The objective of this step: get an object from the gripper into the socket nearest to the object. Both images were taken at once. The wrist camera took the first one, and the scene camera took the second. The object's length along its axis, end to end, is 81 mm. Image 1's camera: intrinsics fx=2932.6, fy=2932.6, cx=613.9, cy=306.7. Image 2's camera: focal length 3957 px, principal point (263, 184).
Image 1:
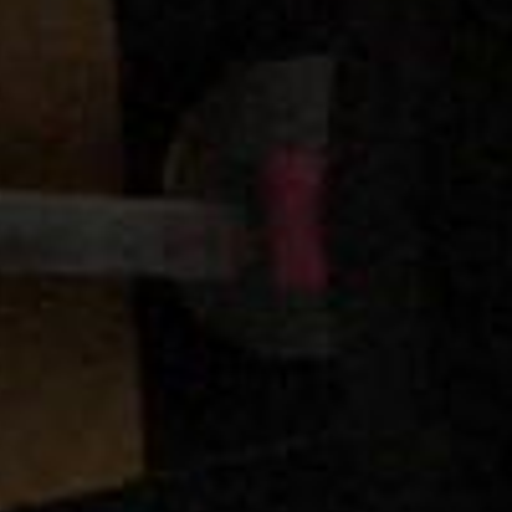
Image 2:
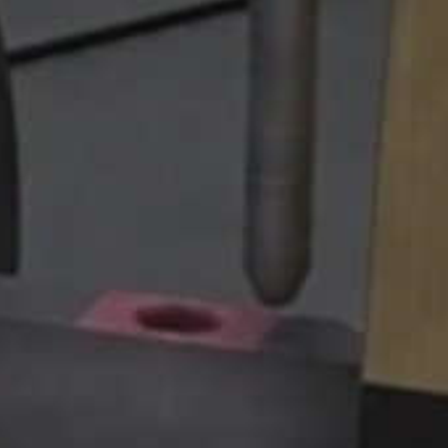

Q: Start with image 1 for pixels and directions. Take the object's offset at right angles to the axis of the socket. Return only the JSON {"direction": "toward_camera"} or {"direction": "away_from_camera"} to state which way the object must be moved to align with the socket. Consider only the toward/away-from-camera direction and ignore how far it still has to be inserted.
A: {"direction": "toward_camera"}
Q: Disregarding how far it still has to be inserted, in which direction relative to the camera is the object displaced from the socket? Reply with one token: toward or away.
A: away
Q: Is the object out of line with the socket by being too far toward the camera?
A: No
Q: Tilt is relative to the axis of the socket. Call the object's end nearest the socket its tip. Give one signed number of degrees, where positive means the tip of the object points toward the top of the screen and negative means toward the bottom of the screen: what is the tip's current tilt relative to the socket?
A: -7
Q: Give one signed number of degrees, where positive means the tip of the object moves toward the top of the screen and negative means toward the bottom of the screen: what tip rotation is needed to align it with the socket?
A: 7
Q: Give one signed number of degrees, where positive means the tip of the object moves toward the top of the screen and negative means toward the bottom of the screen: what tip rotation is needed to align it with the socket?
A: 7
